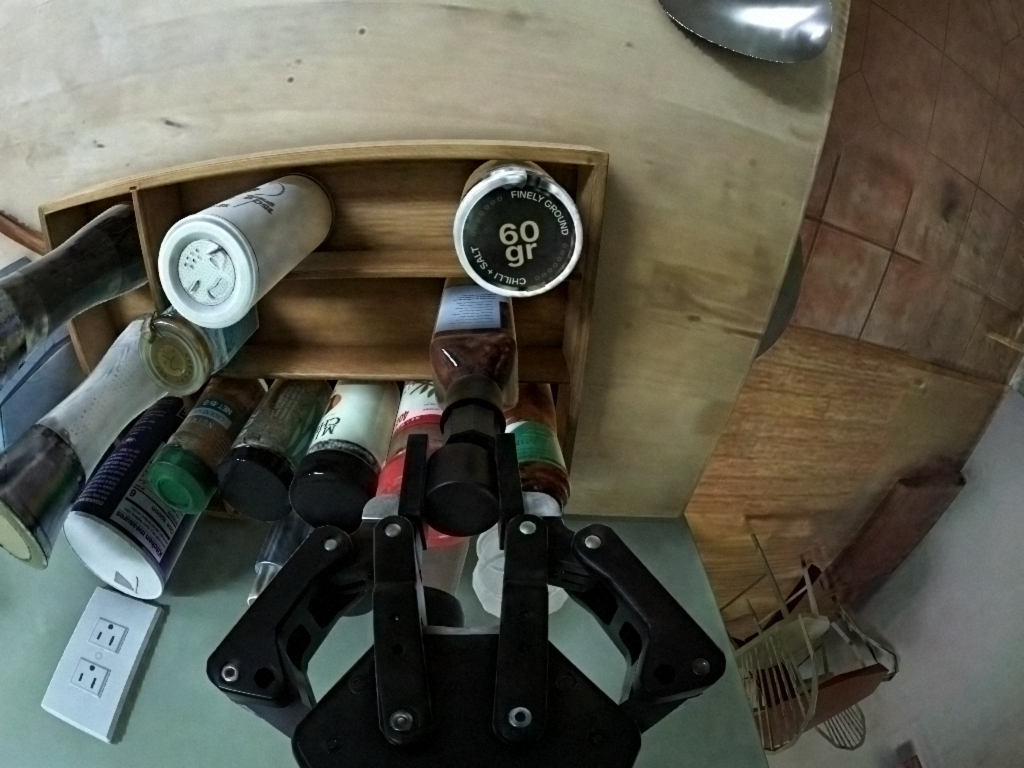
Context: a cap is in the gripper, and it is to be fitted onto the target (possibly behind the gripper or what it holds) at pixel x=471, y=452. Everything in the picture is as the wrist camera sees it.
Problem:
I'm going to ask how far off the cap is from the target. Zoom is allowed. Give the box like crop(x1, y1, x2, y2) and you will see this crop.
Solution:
crop(390, 410, 510, 530)
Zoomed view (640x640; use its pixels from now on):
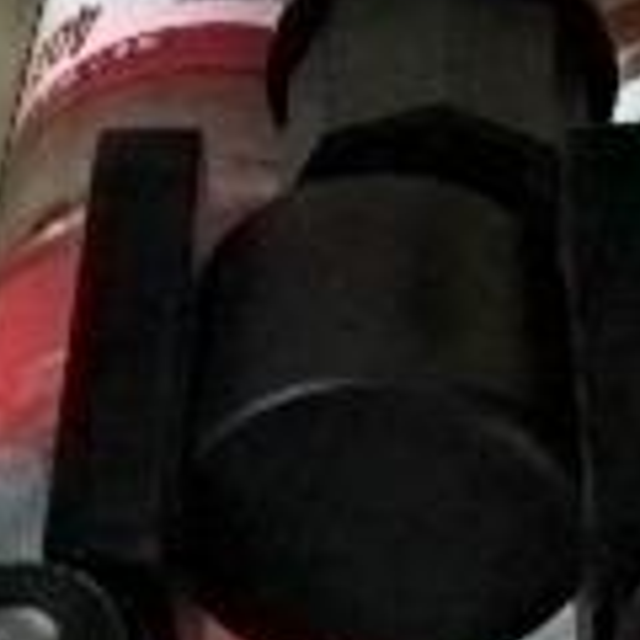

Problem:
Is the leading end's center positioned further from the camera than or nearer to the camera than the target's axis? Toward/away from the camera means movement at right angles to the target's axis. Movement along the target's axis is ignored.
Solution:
Further

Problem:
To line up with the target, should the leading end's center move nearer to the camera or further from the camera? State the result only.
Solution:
Nearer

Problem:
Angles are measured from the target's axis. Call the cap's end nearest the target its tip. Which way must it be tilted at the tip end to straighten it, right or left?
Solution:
right

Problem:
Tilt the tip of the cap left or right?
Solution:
Right
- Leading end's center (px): [383, 325]
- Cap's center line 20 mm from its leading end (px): [383, 538]
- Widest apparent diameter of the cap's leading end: 386 px
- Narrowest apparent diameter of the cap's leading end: 290 px
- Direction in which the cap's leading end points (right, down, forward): [-0.08, -0.51, 0.86]
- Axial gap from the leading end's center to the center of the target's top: 5.6 mm
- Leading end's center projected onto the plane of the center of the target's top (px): [386, 271]
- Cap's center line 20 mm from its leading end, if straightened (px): [372, 542]
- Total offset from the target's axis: 5.1 mm
